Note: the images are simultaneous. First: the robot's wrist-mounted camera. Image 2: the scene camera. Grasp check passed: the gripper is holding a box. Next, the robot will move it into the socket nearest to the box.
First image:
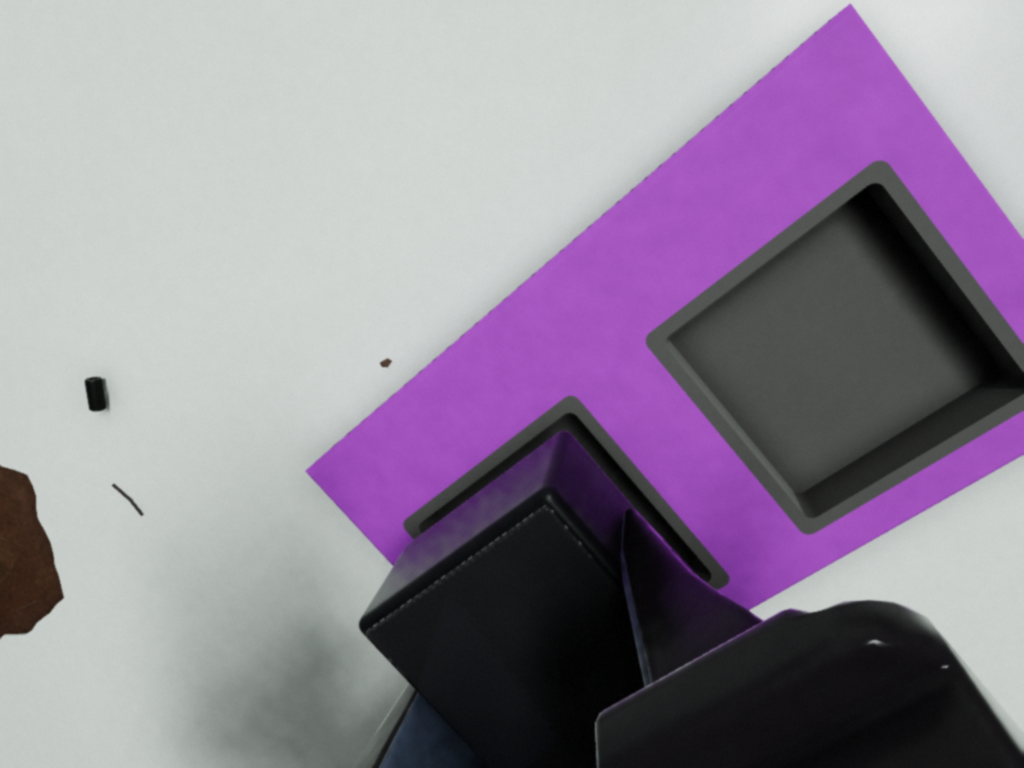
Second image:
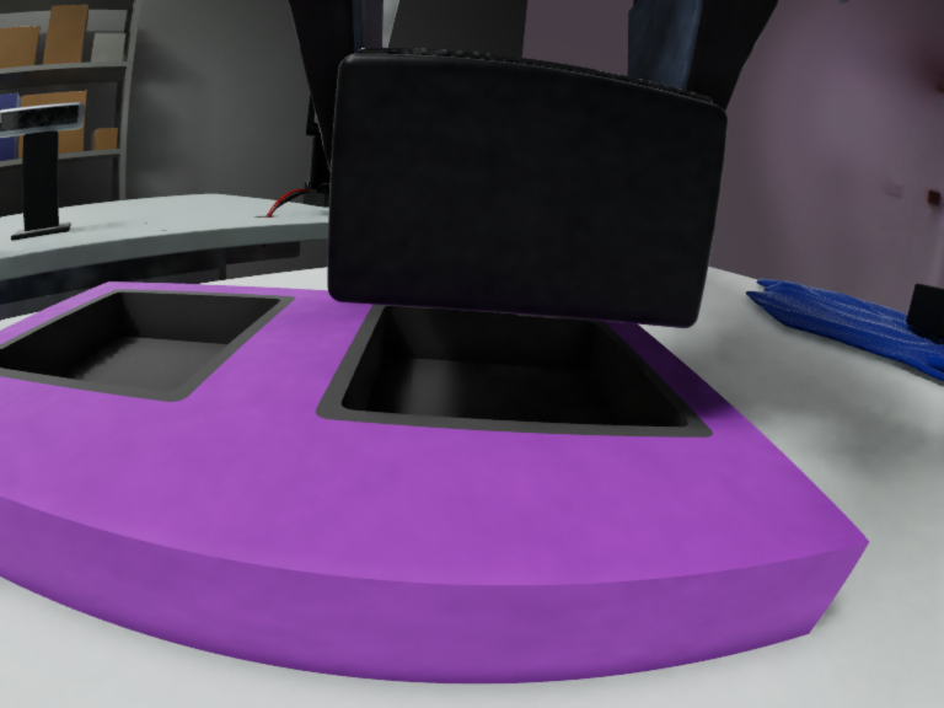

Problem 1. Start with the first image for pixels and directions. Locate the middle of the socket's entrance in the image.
x=560, y=551
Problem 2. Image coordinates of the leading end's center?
x=555, y=571
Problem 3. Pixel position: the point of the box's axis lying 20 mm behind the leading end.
x=543, y=629
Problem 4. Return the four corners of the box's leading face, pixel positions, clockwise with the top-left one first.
x=403, y=545, x=566, y=424, x=716, y=600, x=545, y=700
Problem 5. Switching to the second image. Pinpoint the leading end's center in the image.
x=502, y=276
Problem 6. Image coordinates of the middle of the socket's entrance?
x=505, y=352
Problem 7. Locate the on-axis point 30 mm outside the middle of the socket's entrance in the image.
x=525, y=186
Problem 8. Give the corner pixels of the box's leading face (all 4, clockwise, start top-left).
x=380, y=246, x=594, y=264, x=699, y=333, x=324, y=305
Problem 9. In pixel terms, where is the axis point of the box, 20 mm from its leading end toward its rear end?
x=514, y=157
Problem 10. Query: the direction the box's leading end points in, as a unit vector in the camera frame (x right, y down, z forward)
[-0.09, 0.93, 0.35]
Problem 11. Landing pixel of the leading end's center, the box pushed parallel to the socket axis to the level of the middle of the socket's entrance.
x=493, y=356
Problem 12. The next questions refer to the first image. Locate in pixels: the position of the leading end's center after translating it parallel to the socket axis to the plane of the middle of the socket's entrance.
x=562, y=538
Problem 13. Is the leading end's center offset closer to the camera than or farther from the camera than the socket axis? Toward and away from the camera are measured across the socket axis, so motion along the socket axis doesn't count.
Closer
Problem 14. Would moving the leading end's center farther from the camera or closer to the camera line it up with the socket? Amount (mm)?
3.5 mm farther
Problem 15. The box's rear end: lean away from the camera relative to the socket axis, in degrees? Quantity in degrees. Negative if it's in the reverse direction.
0
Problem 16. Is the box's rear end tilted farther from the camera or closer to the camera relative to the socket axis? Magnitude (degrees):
0°
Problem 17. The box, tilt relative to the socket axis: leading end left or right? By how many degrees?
0°
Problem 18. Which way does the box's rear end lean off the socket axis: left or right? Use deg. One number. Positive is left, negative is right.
0
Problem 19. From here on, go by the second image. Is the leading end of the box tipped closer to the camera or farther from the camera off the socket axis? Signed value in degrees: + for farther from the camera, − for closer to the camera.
0
